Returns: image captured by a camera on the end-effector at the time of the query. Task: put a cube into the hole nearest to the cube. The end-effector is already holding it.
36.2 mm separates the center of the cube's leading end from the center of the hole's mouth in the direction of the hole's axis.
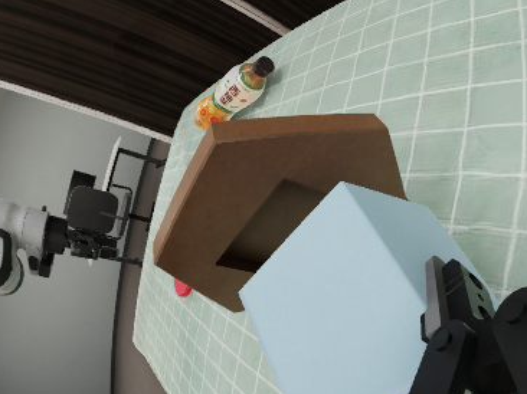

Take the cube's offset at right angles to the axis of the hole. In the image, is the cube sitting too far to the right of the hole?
Yes
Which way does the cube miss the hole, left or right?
right
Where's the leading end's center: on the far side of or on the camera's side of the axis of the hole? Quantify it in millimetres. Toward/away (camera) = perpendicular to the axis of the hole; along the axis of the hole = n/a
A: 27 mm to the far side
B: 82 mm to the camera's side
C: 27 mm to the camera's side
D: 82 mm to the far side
C
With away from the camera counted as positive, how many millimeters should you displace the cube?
27 mm
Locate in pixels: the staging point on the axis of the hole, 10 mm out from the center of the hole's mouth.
(300, 252)
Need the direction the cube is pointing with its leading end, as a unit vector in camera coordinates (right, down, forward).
[-0.45, -0.75, 0.48]
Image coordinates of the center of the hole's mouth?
(294, 239)
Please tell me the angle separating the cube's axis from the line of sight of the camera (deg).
65°
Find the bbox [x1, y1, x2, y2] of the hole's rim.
[213, 174, 375, 282]
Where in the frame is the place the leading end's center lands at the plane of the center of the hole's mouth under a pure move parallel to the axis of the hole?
(311, 197)
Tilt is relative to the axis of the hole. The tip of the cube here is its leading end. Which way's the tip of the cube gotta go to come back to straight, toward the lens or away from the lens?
Away
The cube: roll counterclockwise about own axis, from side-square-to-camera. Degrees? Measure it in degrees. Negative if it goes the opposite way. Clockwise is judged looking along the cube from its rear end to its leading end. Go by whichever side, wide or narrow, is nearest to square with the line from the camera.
+33
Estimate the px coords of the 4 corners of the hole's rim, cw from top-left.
(276, 174), (375, 211), (308, 282), (213, 268)
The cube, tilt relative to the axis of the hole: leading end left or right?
left
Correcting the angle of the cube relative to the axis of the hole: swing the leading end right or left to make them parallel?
right
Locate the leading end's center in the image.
(337, 249)
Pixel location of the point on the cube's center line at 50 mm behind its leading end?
(394, 346)
